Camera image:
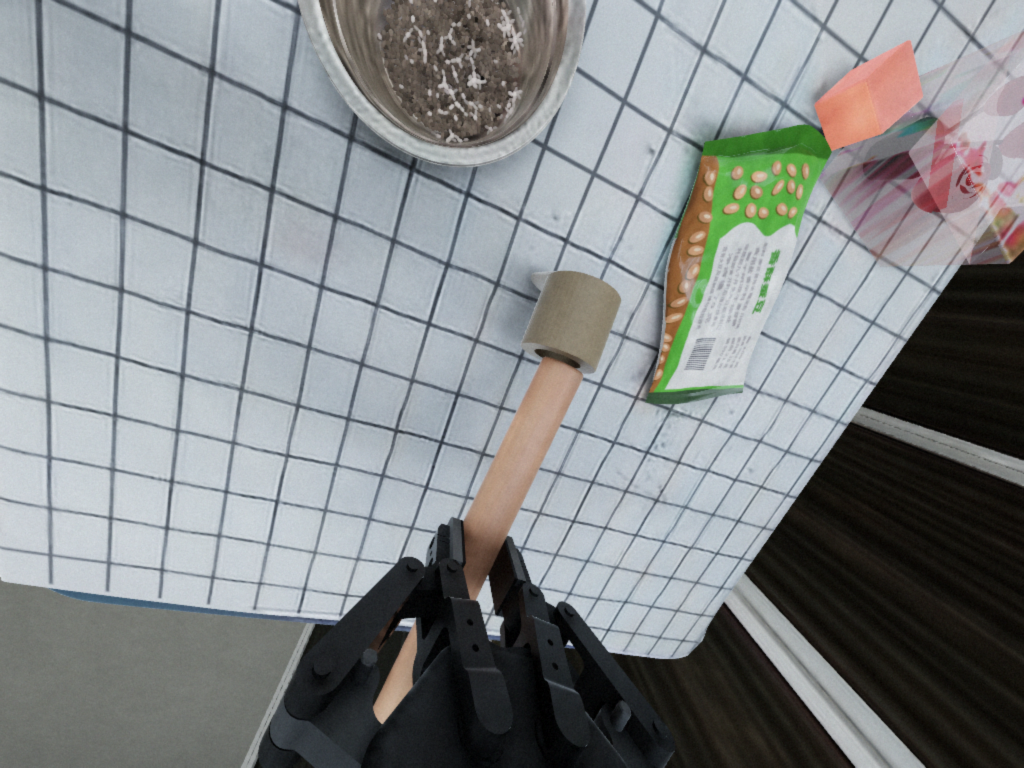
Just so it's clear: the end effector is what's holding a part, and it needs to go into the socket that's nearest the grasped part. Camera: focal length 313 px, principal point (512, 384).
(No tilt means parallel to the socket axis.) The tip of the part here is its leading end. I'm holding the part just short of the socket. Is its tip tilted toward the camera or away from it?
Toward the camera.

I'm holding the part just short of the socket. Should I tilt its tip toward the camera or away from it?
Away from the camera.

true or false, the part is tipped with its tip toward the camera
true

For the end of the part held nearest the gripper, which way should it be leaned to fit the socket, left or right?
right

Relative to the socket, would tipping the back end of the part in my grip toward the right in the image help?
Yes

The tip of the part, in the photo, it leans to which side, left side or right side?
right

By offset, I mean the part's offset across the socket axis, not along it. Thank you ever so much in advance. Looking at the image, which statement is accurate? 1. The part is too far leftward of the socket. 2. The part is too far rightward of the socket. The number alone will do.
2
